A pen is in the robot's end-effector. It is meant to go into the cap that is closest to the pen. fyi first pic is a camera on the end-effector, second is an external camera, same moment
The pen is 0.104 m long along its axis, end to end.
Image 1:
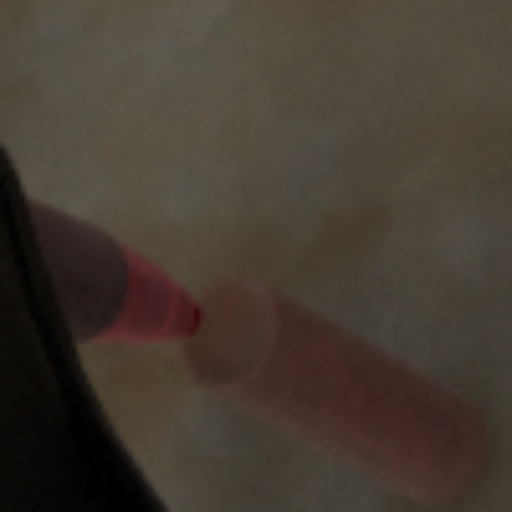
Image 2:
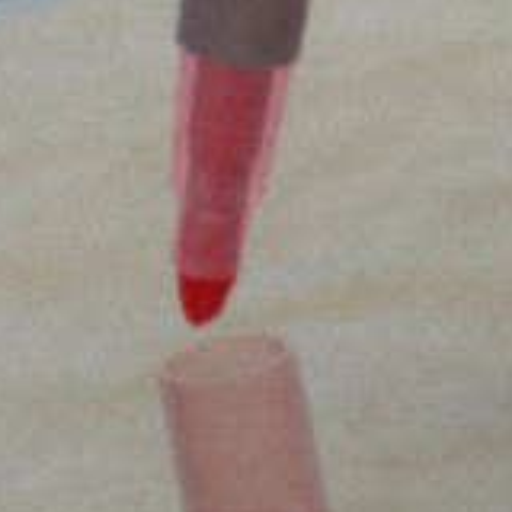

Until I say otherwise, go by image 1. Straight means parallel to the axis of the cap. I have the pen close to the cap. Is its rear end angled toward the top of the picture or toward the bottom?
Bottom

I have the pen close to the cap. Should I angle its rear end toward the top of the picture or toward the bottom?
Top

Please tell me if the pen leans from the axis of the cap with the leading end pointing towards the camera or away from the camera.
away

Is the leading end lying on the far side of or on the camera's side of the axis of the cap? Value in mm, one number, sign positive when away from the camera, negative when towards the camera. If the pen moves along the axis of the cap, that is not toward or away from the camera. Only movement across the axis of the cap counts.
1.9

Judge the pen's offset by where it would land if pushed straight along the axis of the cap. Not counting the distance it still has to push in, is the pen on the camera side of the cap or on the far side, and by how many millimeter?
On the far side, 1.9 mm.

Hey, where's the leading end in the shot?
(190, 319)

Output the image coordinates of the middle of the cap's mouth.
(227, 332)

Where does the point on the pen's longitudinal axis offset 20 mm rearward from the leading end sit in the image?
(104, 292)

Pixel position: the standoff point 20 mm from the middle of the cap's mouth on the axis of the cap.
(104, 264)

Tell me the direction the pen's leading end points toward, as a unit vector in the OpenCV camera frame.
[0.51, 0.32, 0.80]

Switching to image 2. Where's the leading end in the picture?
(197, 325)

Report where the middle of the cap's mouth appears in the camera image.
(225, 357)

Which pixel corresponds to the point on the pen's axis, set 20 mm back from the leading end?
(228, 115)

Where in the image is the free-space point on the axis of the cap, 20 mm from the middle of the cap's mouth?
(183, 145)

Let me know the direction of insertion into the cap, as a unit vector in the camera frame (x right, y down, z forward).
[0.18, 0.93, 0.31]

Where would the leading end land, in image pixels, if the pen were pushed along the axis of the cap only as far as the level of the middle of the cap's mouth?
(205, 364)

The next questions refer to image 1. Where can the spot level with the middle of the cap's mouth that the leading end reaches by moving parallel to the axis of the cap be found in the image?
(212, 331)
